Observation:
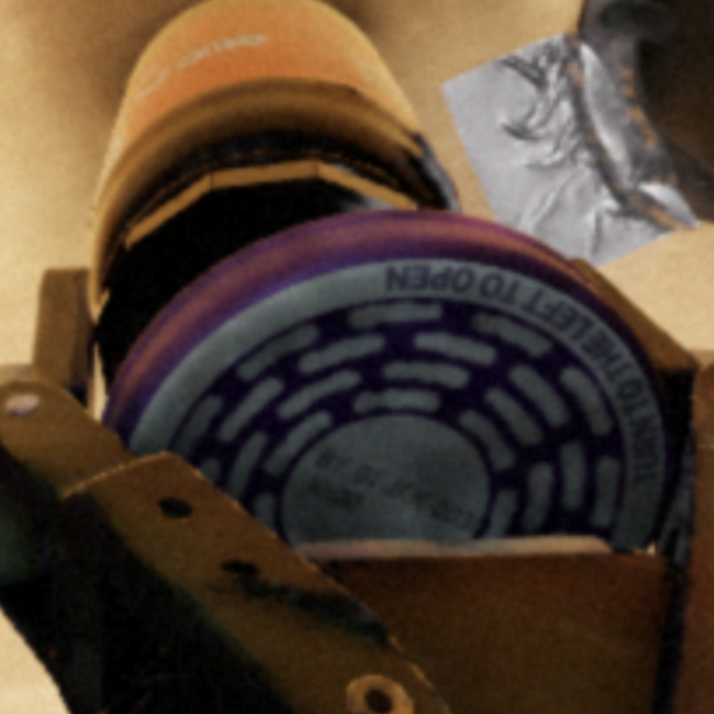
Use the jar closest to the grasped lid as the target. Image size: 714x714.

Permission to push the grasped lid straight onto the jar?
Not yet. Swing the grasped lid's rear end 7 degrees to the left, pivoting on its leading end. Move the grasped lid 9.1 mm to the left and 5.0 mm away from the viewer. Then slide it straight on.
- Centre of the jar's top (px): (282, 353)
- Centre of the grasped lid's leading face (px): (368, 465)
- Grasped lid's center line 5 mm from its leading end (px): (378, 490)
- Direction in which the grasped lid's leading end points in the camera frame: [-0.01, -0.41, 0.91]
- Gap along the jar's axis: 38.8 mm
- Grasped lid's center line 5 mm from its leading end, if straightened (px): (373, 491)
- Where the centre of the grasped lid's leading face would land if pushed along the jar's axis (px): (336, 317)
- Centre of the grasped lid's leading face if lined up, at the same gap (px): (299, 507)
